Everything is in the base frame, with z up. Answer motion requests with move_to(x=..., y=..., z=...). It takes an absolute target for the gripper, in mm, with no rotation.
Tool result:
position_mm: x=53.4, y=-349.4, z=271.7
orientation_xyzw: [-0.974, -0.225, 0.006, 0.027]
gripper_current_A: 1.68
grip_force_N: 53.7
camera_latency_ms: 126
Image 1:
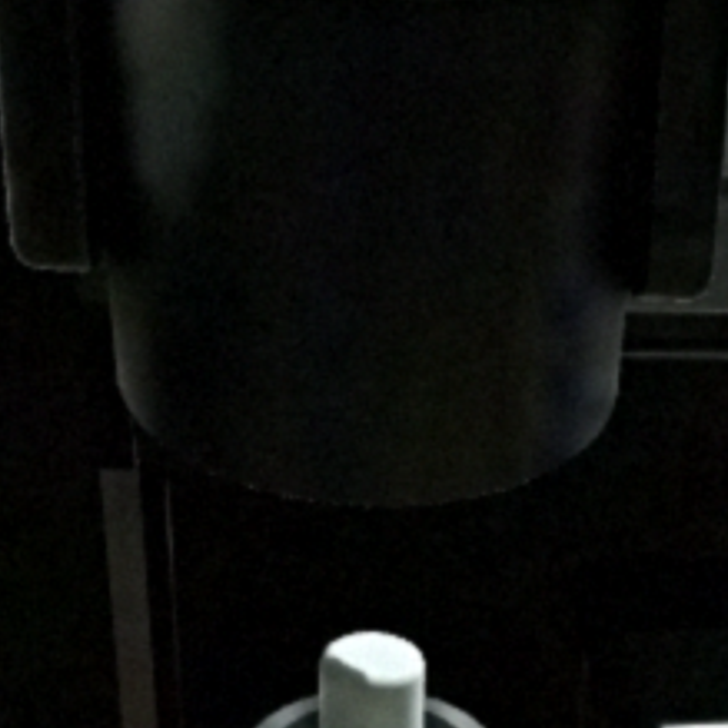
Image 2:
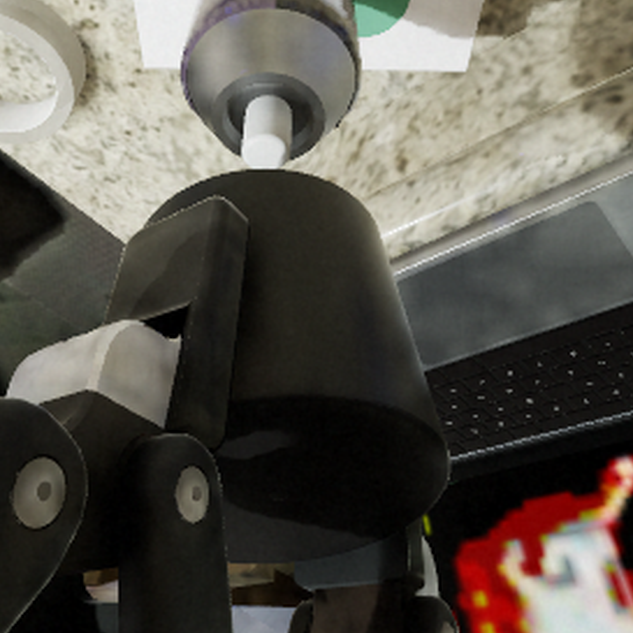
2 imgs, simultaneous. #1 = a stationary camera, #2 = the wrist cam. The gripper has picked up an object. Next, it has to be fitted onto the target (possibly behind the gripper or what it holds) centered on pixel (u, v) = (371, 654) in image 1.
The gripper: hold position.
move_to(x=53.4, y=-349.4, z=271.7)

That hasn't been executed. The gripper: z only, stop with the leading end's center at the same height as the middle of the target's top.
move_to(x=53.4, y=-349.4, z=237.2)
